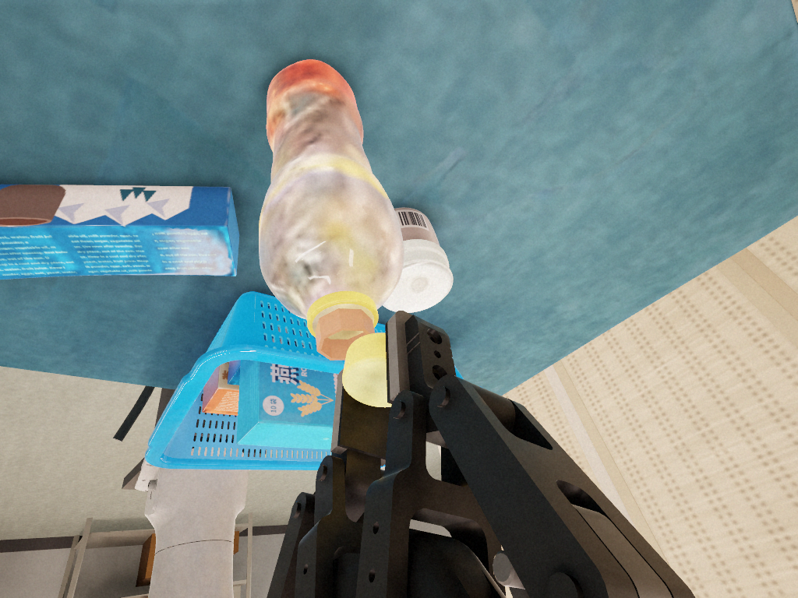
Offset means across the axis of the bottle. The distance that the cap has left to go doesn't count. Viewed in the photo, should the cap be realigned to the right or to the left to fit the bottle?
Left
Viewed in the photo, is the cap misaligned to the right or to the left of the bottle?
Right
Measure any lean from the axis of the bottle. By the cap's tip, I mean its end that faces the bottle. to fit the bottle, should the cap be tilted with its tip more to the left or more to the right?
left
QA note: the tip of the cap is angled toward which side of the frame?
Right
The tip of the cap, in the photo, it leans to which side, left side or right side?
right
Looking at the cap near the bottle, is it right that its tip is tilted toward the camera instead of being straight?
No
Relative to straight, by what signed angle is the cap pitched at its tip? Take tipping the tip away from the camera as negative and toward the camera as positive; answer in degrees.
-11°
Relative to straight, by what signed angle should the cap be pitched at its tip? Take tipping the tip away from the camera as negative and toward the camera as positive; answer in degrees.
+11°
